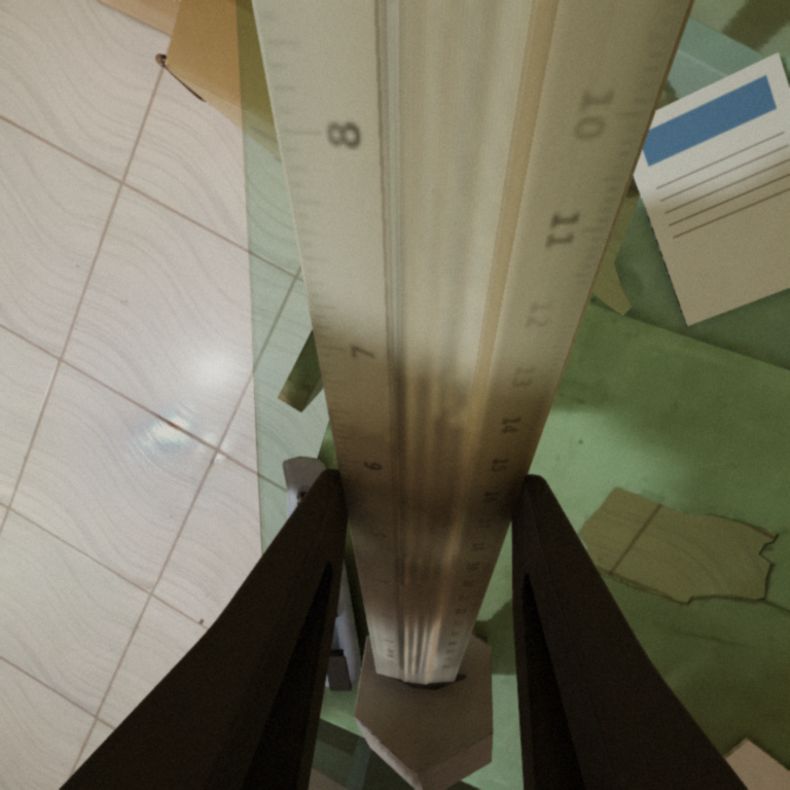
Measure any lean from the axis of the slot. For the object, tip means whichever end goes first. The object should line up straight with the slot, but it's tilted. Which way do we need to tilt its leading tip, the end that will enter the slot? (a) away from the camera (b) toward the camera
b

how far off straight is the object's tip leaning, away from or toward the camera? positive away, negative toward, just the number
+8°

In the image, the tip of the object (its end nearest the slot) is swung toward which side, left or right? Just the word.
left

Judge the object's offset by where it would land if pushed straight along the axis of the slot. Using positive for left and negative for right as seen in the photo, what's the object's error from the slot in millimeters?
+3.8 mm

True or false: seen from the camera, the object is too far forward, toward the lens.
True

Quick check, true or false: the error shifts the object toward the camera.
True

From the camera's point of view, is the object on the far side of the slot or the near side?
The near side
